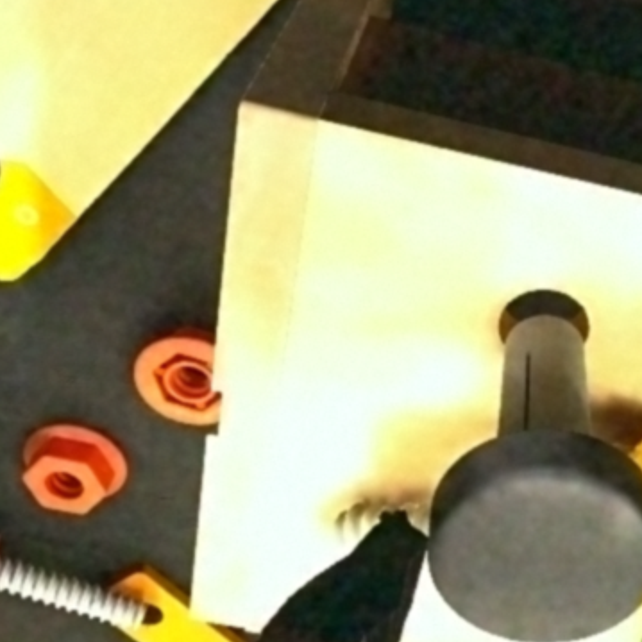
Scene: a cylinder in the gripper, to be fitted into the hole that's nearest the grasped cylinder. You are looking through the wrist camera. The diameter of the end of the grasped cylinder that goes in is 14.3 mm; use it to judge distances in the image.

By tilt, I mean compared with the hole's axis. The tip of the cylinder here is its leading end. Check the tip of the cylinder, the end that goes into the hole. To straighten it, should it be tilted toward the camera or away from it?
Toward the camera
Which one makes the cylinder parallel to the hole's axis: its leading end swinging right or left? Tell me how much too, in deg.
0.0 deg
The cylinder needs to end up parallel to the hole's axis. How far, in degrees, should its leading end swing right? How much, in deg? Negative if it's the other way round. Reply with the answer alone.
0.0
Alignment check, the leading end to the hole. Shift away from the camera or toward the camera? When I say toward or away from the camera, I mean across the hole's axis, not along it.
toward
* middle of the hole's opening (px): [543, 328]
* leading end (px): [544, 348]
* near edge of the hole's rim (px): [543, 289]
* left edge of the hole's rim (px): [498, 328]
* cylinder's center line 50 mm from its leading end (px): [544, 542]
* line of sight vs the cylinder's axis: 32.8 deg
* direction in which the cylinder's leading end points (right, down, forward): [-0.01, -0.57, 0.82]
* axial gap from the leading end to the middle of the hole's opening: 3.4 mm
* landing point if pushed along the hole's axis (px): [544, 337]
